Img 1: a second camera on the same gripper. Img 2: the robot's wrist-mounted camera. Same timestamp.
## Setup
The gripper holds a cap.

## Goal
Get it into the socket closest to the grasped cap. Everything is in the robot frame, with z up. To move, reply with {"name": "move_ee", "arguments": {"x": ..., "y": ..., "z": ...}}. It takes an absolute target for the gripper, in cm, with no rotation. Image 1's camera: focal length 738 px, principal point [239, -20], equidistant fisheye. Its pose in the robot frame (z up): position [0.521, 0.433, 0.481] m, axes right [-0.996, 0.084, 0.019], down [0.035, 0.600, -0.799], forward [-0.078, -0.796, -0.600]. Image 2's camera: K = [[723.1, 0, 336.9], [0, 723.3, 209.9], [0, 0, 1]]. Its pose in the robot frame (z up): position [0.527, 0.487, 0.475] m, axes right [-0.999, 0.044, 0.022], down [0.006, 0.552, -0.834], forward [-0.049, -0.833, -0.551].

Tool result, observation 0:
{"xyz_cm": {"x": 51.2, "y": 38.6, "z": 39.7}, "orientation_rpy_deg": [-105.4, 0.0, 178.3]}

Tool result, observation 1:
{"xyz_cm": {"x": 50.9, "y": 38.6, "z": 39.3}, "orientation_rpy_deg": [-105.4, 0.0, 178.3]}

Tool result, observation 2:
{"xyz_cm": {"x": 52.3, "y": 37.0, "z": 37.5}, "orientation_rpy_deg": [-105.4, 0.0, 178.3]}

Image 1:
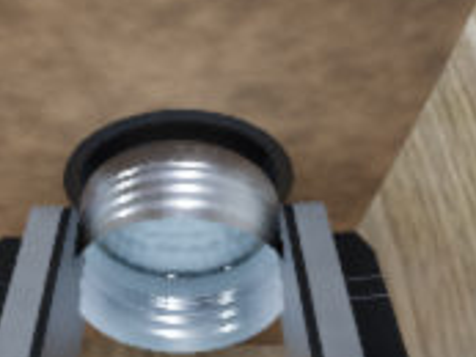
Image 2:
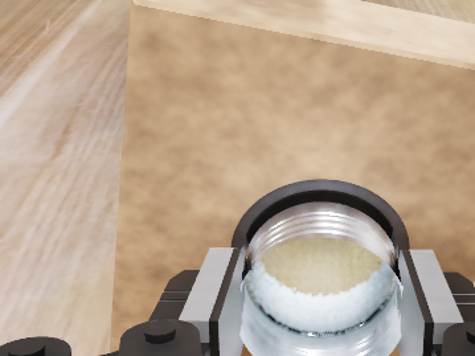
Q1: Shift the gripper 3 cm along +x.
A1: {"name": "move_ee", "arguments": {"x": 55.3, "y": 37.0, "z": 37.5}}

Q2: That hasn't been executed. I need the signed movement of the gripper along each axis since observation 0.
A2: {"x": 1.1, "y": -1.6, "z": -2.2}

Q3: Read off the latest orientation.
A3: [-105.4, 0.0, 178.3]

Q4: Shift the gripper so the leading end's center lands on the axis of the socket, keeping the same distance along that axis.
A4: {"name": "move_ee", "arguments": {"x": 52.3, "y": 37.0, "z": 37.5}}
